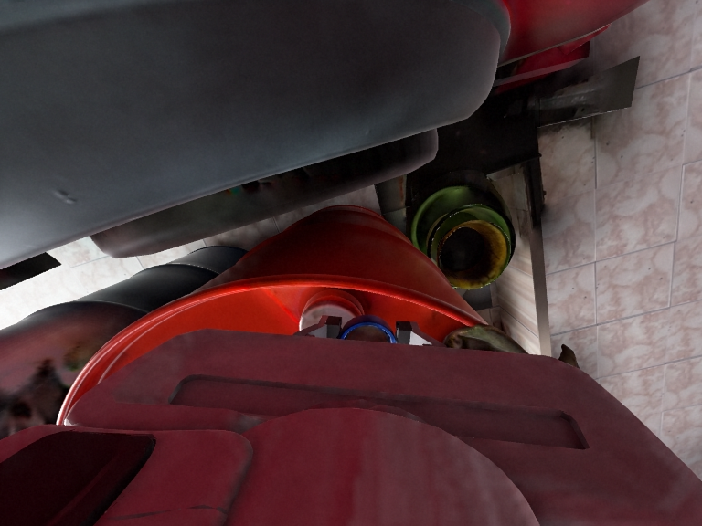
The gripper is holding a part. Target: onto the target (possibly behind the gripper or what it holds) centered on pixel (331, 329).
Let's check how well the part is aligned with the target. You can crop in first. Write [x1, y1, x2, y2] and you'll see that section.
[290, 190, 530, 430]
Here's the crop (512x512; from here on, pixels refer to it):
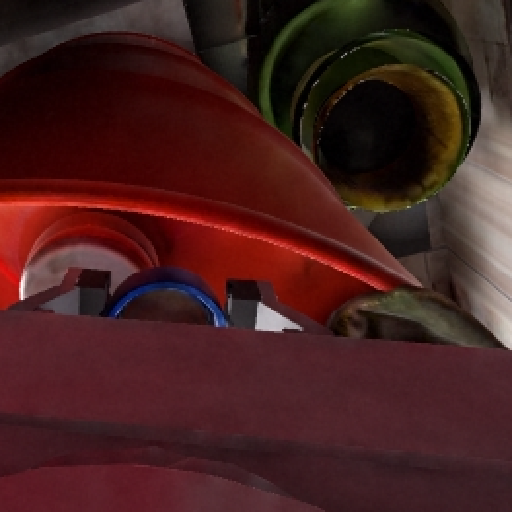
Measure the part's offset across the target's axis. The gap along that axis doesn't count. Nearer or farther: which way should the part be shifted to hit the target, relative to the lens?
Farther
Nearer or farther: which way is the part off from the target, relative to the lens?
Nearer
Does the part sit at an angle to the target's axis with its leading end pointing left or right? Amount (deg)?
0°
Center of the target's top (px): (88, 296)
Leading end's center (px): (163, 315)
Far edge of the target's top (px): (87, 355)
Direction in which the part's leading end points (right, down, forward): [0.01, -0.30, 0.96]
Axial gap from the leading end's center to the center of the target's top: 20.1 mm
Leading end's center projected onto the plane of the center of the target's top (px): (161, 284)
